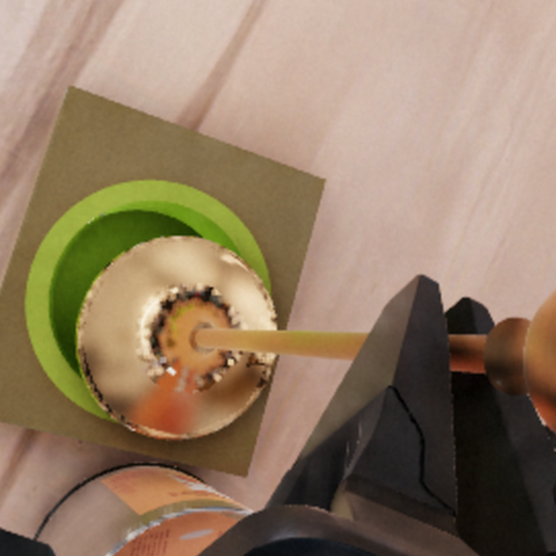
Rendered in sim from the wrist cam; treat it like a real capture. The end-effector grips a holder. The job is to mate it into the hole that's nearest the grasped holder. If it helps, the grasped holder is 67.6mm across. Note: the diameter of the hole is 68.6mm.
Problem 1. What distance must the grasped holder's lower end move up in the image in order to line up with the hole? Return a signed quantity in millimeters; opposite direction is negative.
11.6

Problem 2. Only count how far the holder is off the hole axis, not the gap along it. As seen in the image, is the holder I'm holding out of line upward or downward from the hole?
downward

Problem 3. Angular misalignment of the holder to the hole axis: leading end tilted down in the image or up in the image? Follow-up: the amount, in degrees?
0.5 degrees up

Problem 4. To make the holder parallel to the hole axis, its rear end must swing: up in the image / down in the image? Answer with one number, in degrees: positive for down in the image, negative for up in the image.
-0.5
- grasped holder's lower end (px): (179, 336)
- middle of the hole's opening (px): (155, 301)
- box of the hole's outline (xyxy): [48, 201, 252, 405]
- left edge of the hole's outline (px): (48, 300)
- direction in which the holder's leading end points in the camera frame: [-0.42, 0.08, 0.90]

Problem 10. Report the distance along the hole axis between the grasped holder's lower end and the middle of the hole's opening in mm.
Can't tell exactly from nearly end-on: about 0 to 8 mm. A side view would settle it.
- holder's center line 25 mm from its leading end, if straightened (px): (198, 336)
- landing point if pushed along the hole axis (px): (177, 336)
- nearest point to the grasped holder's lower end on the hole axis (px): (156, 301)
